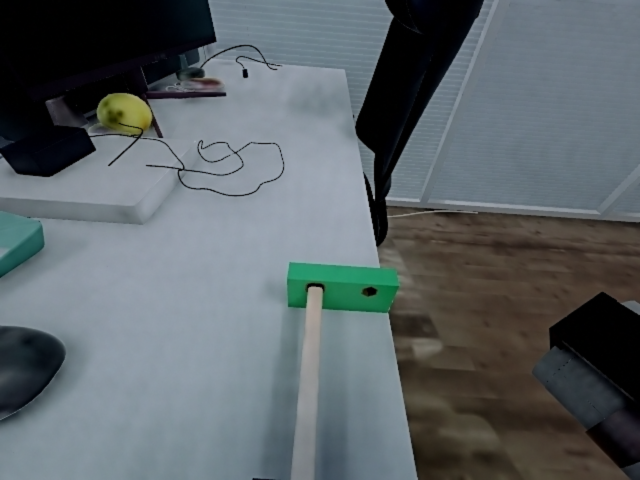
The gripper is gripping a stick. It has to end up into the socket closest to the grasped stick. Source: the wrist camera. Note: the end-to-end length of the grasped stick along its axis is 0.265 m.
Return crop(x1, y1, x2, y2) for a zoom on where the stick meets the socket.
crop(260, 240, 360, 340)
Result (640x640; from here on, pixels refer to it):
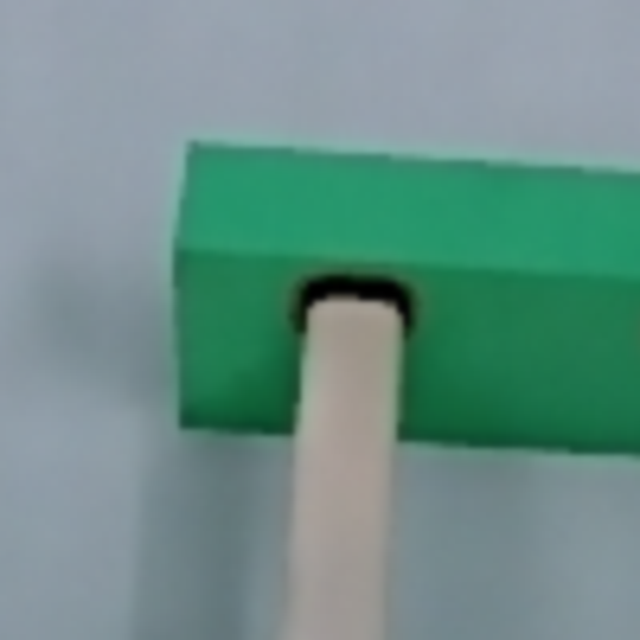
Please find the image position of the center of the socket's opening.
(354, 309)
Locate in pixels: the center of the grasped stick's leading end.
(354, 324)
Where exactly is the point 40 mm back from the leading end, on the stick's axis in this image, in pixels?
(335, 592)
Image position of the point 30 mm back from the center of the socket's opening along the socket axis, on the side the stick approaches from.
(343, 502)
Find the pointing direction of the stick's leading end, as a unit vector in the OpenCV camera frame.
[0.04, -0.68, 0.73]
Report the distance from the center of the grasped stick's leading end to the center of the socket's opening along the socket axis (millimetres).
0.8 mm
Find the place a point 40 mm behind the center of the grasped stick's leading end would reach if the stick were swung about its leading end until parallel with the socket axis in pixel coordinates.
(340, 591)
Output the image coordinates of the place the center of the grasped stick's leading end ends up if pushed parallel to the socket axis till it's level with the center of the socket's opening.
(354, 320)
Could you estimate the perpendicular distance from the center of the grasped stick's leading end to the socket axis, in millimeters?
2.5 mm
